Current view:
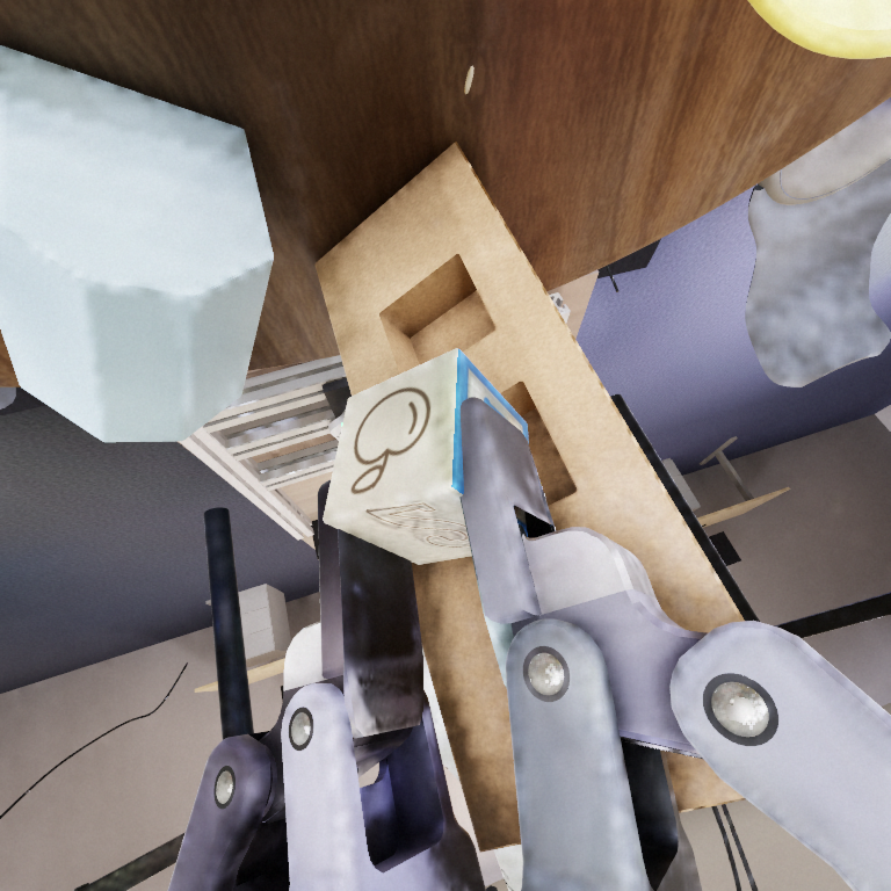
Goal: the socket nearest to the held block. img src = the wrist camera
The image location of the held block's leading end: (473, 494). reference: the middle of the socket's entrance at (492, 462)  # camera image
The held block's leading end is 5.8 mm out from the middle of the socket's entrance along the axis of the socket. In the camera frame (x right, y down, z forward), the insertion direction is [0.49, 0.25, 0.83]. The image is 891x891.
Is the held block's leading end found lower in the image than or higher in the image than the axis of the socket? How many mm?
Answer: 8.6 mm lower
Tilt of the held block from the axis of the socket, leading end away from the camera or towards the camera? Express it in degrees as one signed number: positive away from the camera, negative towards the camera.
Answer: -12
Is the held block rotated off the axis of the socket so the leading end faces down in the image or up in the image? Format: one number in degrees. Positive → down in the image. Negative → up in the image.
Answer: 10
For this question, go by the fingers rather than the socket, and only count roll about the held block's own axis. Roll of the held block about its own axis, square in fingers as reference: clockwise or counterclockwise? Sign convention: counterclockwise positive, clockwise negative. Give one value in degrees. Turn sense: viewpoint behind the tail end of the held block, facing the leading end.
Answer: -10
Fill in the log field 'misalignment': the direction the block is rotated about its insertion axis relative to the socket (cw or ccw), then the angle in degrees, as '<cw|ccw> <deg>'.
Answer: cw 15
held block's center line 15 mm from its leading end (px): (435, 466)
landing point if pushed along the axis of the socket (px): (484, 498)
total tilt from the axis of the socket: 16 deg
